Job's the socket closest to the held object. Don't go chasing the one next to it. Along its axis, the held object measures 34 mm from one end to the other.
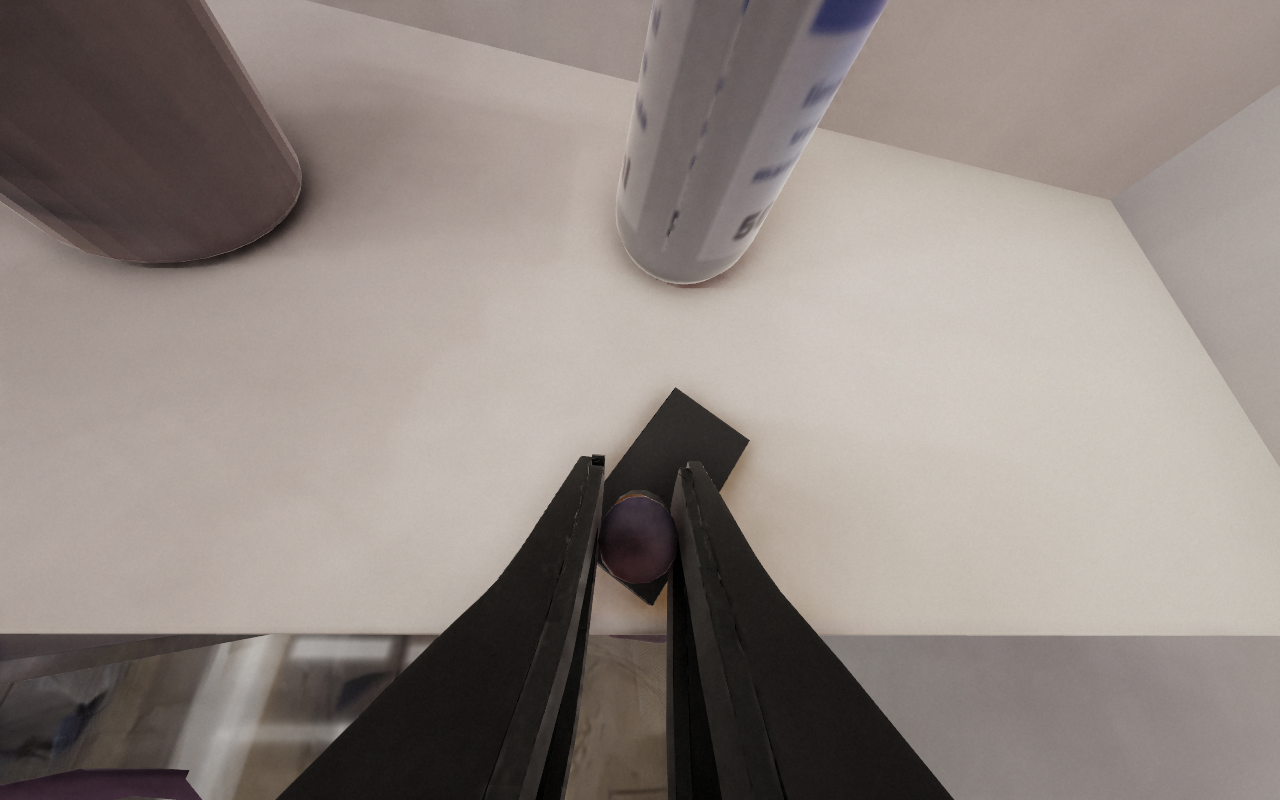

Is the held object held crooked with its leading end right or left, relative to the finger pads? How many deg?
left, 1°
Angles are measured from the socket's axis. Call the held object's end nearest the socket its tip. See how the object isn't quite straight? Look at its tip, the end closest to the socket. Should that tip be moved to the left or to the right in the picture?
Left
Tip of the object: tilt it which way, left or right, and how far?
8° to the left
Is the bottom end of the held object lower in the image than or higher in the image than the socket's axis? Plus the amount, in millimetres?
lower, 7 mm
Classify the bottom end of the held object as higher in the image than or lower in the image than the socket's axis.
lower
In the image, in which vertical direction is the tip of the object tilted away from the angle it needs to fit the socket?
Up
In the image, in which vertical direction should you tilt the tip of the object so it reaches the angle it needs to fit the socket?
Down
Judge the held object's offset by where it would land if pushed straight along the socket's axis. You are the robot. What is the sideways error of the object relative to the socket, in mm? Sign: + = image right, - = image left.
-4 mm
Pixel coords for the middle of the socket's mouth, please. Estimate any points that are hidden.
(640, 522)
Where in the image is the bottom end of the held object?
(631, 545)
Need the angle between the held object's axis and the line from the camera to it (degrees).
3°
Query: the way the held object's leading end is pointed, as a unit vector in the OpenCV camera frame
[-0.06, 0.37, 0.93]
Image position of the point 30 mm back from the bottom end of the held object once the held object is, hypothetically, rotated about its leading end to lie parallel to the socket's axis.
(660, 532)
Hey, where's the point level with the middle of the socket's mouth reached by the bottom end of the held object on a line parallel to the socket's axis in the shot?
(626, 547)
